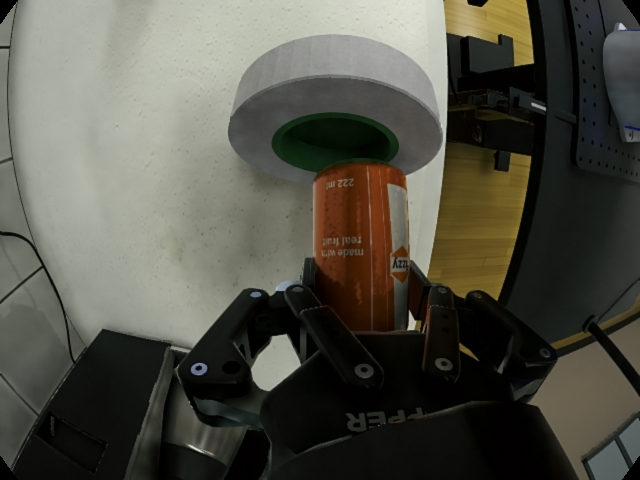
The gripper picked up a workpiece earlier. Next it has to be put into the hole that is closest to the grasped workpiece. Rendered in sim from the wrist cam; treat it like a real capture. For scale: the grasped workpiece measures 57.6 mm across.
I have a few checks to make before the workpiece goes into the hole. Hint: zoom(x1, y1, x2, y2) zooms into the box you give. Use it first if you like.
zoom(180, 30, 510, 360)
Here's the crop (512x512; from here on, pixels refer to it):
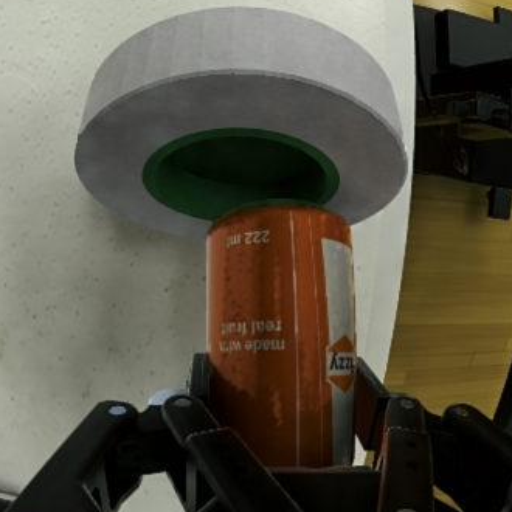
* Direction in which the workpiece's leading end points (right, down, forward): [0.01, -1.00, 0.09]
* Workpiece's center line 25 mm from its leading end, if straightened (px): (278, 279)
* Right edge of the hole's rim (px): (326, 187)
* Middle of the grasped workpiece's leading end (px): (278, 220)
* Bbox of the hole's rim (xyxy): [153, 136, 326, 219]
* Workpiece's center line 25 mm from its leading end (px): (280, 280)
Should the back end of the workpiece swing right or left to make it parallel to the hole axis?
Left
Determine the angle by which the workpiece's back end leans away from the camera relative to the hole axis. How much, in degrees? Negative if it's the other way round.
+4
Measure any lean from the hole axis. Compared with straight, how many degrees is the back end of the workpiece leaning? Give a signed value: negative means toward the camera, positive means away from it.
+4°
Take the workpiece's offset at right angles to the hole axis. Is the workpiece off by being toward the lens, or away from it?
Away from the lens, 19.8 mm.
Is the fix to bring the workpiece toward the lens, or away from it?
Toward the lens, 19.8 mm.
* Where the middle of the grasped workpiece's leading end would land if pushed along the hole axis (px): (278, 208)
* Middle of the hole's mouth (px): (240, 185)
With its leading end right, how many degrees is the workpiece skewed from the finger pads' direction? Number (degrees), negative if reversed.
-2
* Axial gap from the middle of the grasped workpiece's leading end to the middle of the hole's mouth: 5.0 mm
